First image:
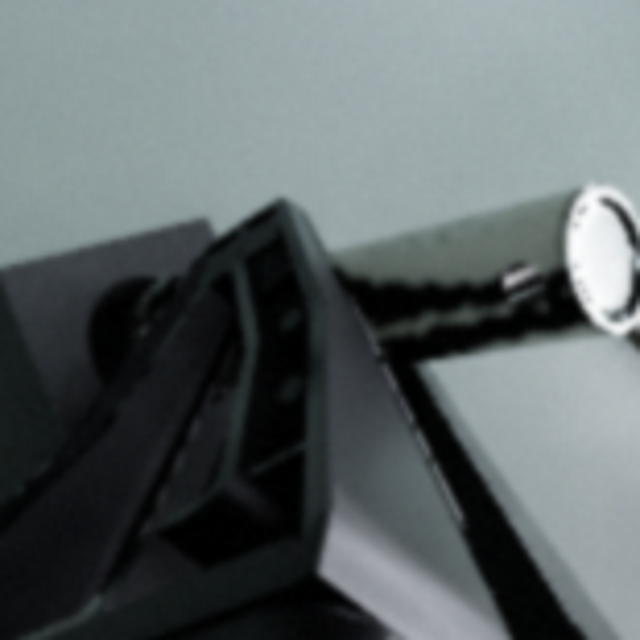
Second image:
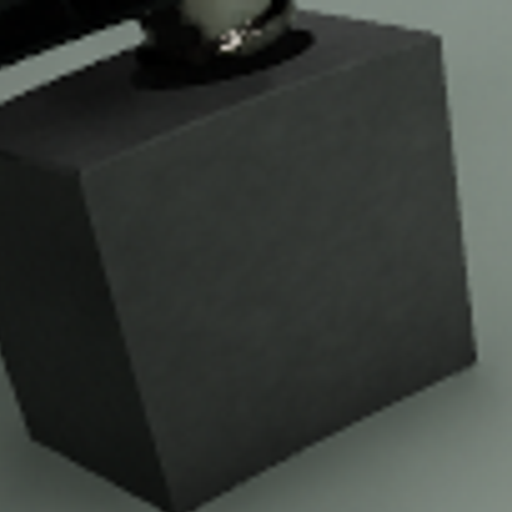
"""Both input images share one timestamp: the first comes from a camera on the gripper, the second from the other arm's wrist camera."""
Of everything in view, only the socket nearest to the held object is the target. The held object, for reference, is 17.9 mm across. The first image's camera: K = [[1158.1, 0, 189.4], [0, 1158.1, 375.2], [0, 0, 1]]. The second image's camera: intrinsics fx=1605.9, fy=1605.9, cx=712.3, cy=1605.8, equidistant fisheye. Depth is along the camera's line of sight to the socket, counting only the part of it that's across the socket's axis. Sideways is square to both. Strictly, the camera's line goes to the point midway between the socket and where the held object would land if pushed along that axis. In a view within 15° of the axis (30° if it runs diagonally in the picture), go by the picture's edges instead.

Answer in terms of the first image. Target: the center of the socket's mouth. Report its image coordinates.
[156, 348]
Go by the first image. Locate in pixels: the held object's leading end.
[181, 343]
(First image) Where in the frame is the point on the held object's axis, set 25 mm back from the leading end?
[312, 317]
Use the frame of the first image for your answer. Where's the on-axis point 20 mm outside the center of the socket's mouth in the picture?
[242, 295]
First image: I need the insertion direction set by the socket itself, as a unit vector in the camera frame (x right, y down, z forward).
[-0.54, 0.30, 0.78]
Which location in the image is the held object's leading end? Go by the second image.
[220, 41]
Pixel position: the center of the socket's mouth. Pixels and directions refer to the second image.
[221, 57]
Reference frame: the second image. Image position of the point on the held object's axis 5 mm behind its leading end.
[204, 7]
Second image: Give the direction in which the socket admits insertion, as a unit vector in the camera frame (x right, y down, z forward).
[0.00, 0.28, 0.96]
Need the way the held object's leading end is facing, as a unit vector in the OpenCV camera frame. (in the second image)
[0.14, 0.13, 0.98]
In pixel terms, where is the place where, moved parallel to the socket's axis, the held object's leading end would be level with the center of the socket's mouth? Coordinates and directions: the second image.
[224, 61]
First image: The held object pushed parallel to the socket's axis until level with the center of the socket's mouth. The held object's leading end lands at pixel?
[170, 350]
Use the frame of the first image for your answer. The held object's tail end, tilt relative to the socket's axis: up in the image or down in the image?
down
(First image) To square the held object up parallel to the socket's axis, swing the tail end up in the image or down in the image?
up
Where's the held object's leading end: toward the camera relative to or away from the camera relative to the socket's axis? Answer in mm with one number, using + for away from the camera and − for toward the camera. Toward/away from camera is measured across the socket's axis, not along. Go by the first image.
+2
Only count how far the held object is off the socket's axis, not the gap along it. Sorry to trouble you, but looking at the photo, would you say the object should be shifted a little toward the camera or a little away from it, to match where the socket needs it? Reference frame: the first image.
toward
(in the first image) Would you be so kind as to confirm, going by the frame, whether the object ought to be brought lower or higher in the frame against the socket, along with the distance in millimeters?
Higher, 1 mm
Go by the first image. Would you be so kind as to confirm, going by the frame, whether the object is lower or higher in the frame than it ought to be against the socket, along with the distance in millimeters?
Lower, 1 mm
